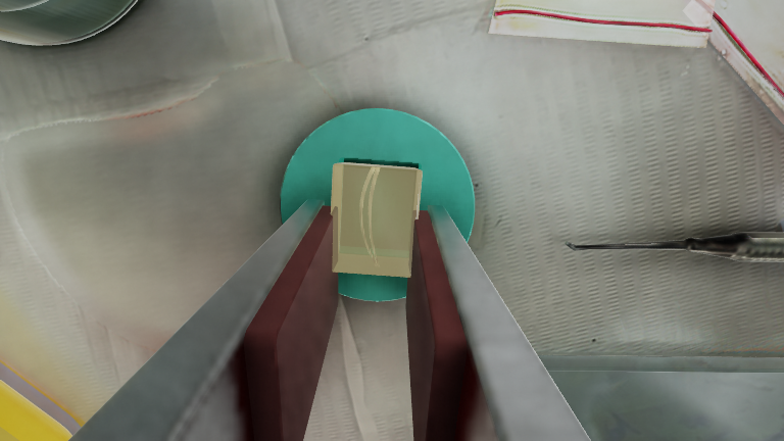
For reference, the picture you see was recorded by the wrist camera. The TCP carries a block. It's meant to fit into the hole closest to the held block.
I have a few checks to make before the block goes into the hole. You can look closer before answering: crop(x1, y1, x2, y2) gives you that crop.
crop(290, 90, 490, 290)
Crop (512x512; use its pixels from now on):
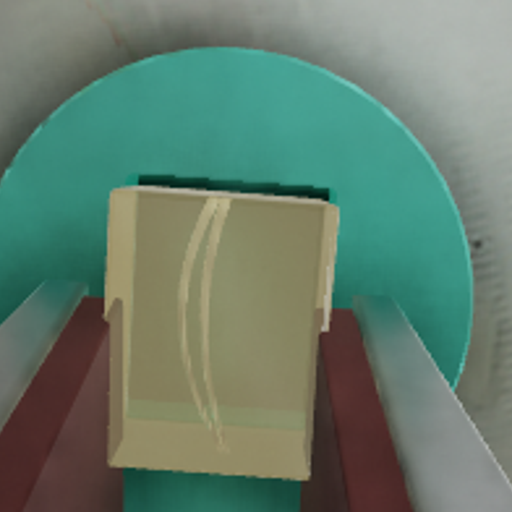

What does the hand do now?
It's lined up and straight, so push it straight in.

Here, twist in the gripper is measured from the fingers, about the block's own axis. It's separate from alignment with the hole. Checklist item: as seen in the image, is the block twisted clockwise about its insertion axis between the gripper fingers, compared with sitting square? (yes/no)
Yes

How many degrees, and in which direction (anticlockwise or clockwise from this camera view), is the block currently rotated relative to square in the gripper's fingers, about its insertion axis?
2°, clockwise

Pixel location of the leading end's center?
x=223, y=310

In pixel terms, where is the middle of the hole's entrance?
x=223, y=308

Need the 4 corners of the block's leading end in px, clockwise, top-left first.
x=135, y=184, x=326, y=199, x=306, y=430, x=123, y=417

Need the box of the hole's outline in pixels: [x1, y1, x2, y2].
[114, 172, 337, 437]

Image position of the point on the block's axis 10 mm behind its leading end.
x=217, y=330

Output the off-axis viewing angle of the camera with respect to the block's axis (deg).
9°

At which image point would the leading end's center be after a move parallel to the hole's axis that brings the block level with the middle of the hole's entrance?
x=224, y=306

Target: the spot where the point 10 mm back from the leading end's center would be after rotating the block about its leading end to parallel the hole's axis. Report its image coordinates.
x=217, y=332
